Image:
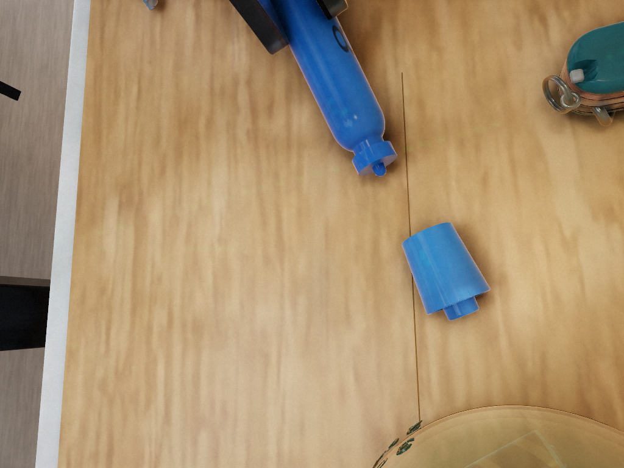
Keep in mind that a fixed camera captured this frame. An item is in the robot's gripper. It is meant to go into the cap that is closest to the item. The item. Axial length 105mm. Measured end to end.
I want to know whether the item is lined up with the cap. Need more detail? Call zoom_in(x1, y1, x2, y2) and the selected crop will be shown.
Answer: zoom_in(280, 50, 550, 320)
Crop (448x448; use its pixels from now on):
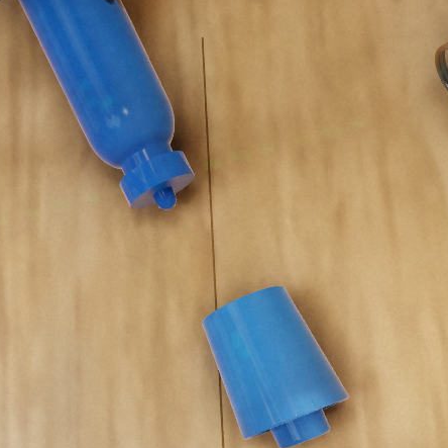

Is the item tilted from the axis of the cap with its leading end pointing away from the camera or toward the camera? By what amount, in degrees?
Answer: 7 deg away

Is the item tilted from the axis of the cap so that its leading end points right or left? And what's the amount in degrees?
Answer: 1 deg right
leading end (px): [170, 208]
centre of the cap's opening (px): [242, 305]
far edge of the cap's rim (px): [244, 311]
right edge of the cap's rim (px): [280, 288]
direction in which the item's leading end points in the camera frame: [0.40, 0.90, -0.16]
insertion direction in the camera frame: [0.35, 0.90, -0.27]
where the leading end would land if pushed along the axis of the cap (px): [219, 316]
